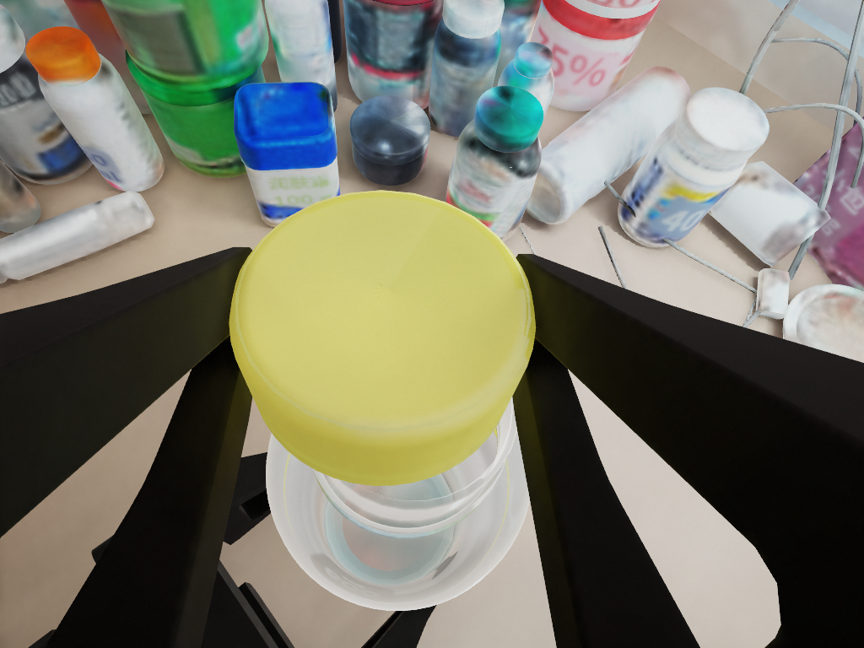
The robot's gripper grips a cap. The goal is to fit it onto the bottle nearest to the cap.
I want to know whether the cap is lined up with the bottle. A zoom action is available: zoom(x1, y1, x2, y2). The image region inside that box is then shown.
zoom(200, 190, 620, 610)
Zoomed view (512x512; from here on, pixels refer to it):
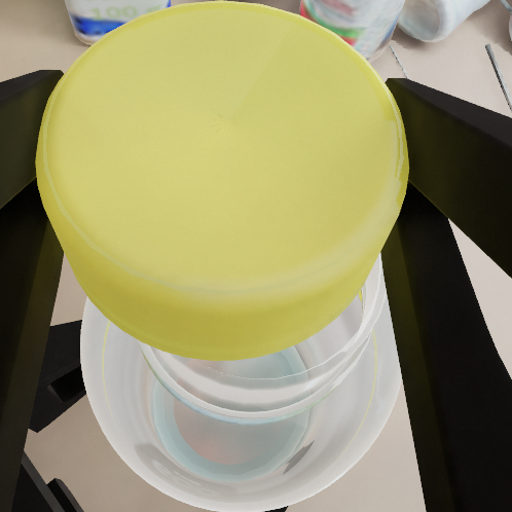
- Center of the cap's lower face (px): [225, 205]
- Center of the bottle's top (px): [261, 252]
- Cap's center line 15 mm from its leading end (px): [227, 140]
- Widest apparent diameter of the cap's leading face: 317 px
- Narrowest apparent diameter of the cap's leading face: 277 px
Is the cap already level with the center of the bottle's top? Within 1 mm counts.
No
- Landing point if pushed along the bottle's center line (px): [225, 224]
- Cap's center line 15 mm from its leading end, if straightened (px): [225, 157]
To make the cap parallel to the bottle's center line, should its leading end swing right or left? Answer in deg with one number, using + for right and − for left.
+0.1
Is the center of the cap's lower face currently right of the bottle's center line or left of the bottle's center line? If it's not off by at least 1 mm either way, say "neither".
Left
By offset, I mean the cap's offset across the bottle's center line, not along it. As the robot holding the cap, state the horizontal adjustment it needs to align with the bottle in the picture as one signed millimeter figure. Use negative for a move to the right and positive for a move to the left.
-5.4 mm
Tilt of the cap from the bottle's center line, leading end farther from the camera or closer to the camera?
Closer
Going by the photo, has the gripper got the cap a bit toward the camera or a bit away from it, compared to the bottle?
A bit away from the camera, 3.9 mm.
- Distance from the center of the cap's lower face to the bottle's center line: 6.7 mm
